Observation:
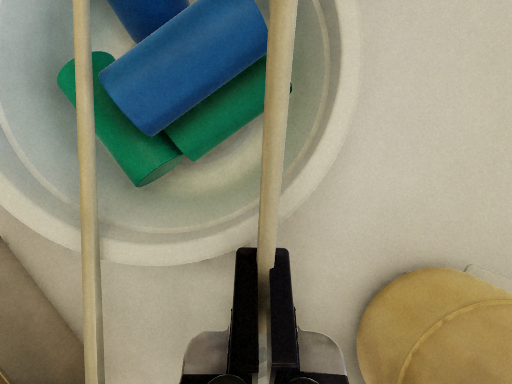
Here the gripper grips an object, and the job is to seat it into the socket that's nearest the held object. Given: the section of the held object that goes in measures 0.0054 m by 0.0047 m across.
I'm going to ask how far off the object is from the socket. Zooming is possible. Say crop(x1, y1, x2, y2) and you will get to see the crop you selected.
crop(220, 254, 350, 384)
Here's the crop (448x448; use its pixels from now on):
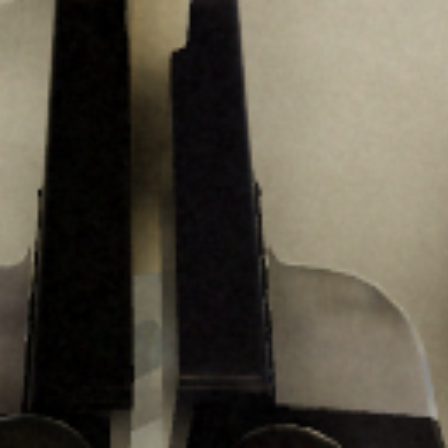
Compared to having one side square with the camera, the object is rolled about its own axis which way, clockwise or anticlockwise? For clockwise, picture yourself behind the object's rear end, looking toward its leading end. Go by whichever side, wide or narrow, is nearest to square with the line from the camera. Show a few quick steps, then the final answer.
Across its leading end, its midline runs from x=116, y=259 to x=163, y=255
Square to the camera, that would run from x=116, y=255 to x=164, y=259
So it's rolled about 10° anticlockwise
=> anticlockwise
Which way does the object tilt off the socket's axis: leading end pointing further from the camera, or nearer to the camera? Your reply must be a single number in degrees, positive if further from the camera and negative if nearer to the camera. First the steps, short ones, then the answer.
If it were straight, the object would be seen about 41° from end-on
It's seen about 32° from end-on
Its rear end leans 41 - 32 = 9° nearer to the camera, so its leading end points further from the camera
=> +9
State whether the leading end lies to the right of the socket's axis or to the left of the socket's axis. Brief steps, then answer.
Leading end at x=140, y=257, socket at x=140, y=349
Gap along the axis ≈ 14.6 mm
Pushed straight in, it lands at x=135, y=347
Its miss has a component of 5.5 px to the left
Scale that way ≈ 8.56 px/mm
Offset = 5.5 / 8.56 = 0.6 mm
=> left
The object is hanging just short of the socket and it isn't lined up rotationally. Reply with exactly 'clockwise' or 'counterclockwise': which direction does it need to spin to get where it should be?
counterclockwise
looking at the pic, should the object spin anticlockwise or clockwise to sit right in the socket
anticlockwise
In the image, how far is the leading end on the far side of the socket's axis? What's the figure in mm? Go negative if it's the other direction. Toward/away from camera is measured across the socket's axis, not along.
+0.1
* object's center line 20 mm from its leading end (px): x=148, y=140
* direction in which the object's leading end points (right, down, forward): [-0.03, 0.84, 0.54]
